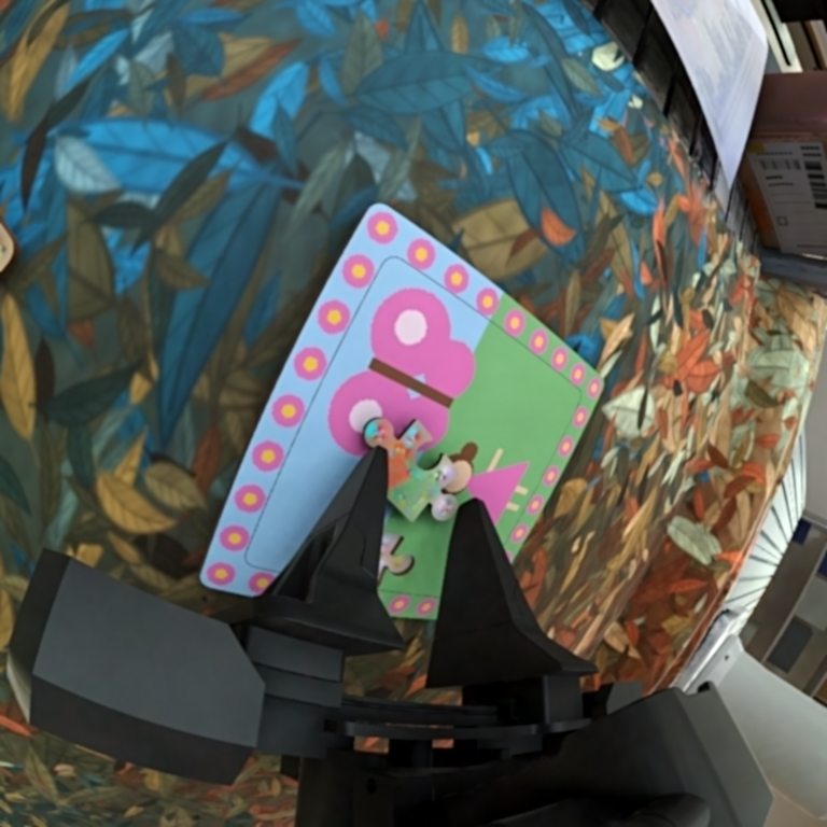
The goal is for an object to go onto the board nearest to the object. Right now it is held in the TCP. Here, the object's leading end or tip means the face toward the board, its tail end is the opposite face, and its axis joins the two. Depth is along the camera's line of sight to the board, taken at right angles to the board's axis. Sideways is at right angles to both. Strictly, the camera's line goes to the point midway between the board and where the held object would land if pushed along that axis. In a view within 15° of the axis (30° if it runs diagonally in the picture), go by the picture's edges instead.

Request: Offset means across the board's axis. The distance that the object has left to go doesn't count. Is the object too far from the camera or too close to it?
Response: Too close to the camera, by 14 mm.
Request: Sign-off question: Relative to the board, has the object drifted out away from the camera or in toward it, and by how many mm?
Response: In toward the camera, 14 mm
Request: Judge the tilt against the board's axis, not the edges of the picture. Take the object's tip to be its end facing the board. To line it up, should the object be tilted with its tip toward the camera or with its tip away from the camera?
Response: Tilt it 6° with its tip toward the camera.
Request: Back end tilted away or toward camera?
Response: toward
